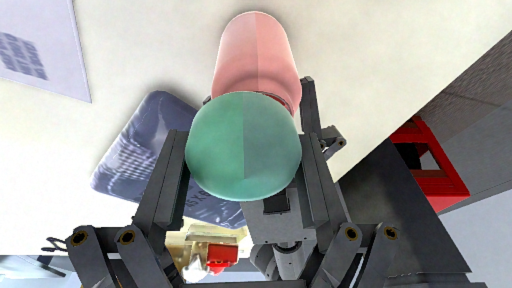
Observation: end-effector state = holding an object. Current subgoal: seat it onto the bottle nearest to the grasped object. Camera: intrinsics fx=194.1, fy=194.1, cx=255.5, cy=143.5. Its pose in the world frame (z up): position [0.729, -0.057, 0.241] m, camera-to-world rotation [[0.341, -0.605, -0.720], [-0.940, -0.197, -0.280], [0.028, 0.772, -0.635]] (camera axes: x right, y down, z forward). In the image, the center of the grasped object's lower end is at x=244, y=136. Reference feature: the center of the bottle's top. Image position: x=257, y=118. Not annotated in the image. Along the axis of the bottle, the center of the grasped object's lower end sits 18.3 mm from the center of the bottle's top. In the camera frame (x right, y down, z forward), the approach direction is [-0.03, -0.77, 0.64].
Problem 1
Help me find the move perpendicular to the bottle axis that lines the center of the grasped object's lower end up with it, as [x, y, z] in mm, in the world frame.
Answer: [3.1, -9.8, 0.0]

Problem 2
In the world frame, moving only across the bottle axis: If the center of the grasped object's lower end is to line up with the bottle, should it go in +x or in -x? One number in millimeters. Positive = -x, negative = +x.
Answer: -3.1

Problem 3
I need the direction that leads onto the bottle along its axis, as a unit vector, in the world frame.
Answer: [0.00, 0.00, -1.00]

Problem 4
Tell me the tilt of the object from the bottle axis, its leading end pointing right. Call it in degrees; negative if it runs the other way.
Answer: -1
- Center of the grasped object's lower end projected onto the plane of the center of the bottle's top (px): x=244, y=118
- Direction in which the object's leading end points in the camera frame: [-0.05, -0.62, 0.78]

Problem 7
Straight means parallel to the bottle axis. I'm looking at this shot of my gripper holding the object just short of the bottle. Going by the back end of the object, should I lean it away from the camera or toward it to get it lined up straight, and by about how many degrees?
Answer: Away from the camera, 12°

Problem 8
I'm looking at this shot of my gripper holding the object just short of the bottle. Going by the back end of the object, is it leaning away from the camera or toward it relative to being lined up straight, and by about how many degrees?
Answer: Toward the camera, 12°

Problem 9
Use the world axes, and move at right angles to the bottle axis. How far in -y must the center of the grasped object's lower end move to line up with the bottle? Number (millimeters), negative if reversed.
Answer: 9.8

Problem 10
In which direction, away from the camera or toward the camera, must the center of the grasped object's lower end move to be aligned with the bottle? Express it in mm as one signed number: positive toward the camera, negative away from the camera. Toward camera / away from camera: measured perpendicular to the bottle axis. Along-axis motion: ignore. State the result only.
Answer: -0.3
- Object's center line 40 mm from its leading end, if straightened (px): x=243, y=186
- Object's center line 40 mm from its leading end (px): x=244, y=177
